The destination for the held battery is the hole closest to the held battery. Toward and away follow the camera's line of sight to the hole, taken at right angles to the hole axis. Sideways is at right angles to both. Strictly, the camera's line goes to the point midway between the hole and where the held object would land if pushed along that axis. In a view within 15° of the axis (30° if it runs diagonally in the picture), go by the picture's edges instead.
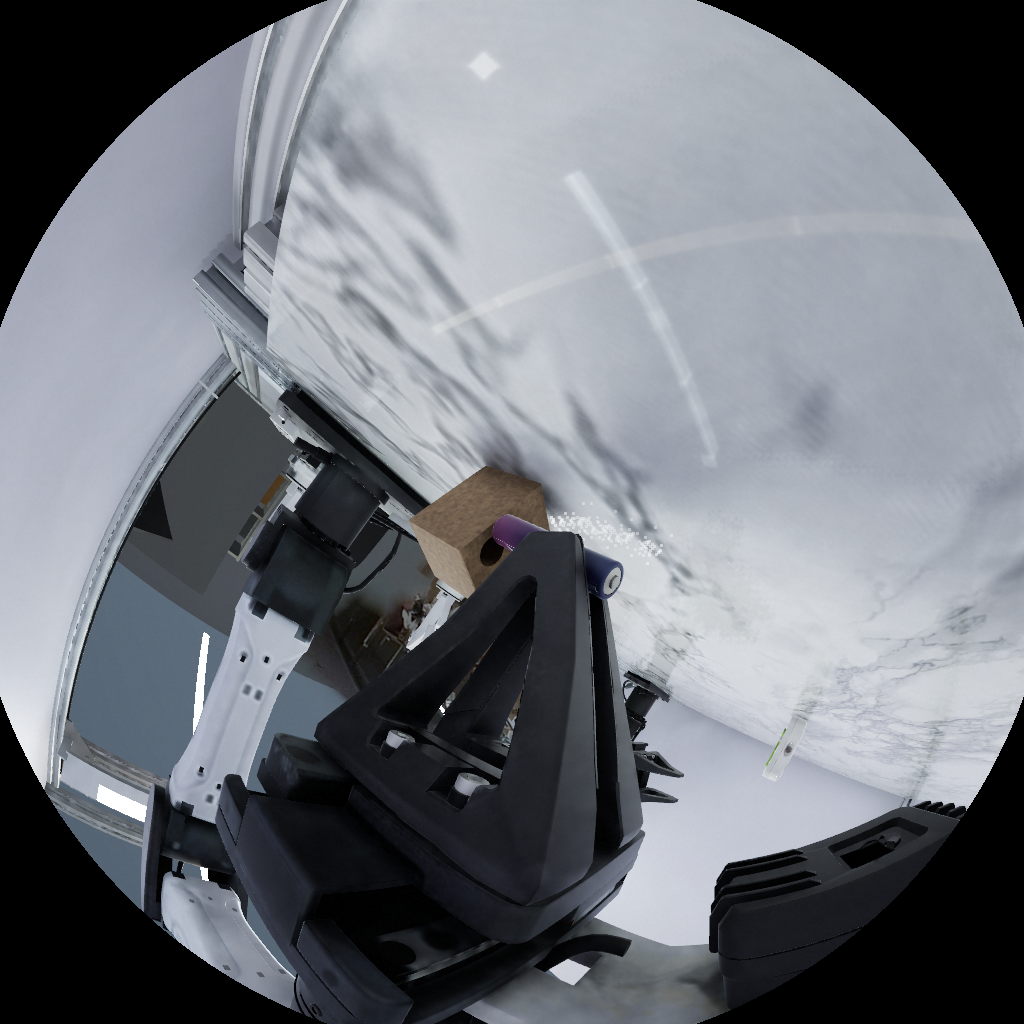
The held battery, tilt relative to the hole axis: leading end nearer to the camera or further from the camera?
Further
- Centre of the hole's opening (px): [492, 551]
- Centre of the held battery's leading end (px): [503, 528]
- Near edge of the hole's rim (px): [482, 546]
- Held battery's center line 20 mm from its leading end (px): [547, 550]
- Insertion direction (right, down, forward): [-0.71, -0.29, 0.63]
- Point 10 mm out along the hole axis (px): [514, 562]
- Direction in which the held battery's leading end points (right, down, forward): [-0.63, -0.27, 0.73]
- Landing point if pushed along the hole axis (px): [498, 526]
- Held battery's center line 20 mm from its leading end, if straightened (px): [552, 551]
